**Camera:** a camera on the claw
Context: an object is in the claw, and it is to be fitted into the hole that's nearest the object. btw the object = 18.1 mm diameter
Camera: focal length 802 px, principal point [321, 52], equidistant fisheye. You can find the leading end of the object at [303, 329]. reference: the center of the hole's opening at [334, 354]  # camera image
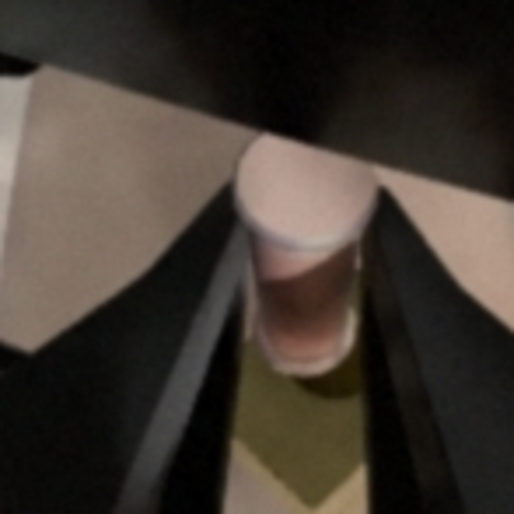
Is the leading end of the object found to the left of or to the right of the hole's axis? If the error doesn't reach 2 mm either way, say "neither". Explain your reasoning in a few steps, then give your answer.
Leading end at [303, 329], hole at [334, 354]
Gap along the axis ≈ 27.3 mm
Pushed straight in, it lands at [304, 374]
Its miss has a component of 28.9 px to the left
Scale that way ≈ 4.76 px/mm
Offset = 28.9 / 4.76 = 6.1 mm
Answer: left
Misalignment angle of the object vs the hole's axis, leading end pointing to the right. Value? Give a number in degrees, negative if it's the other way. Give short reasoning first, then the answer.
Leading end at [303, 329]
50 mm back along its center line: [305, 188]
If it were straight, that would be at [299, 188]
The difference has a component of 5.8 px to the right
At about 7.97 px/mm, that's 5.8 / 7.97 = 0.7 mm
Its tail end leans asin(0.7 / 50) = 1° that way, so its leading end points to the left
Answer: -1
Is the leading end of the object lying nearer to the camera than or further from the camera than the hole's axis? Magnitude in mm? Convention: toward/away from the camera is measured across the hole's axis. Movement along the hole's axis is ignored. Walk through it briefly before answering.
Leading end at [303, 329], hole at [334, 354]
Gap along the axis ≈ 27.3 mm
Pushed straight in, it lands at [304, 374]
Its miss has a component of 20.6 px nearer to the camera
Scale that way ≈ 4.41 px/mm
Offset = 20.6 / 4.41 = 4.7 mm
Answer: nearer, 4.7 mm
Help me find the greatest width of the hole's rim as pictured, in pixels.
96 px
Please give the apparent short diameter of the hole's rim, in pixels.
88 px
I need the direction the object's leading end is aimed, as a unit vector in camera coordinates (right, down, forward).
[-0.02, 0.65, 0.76]
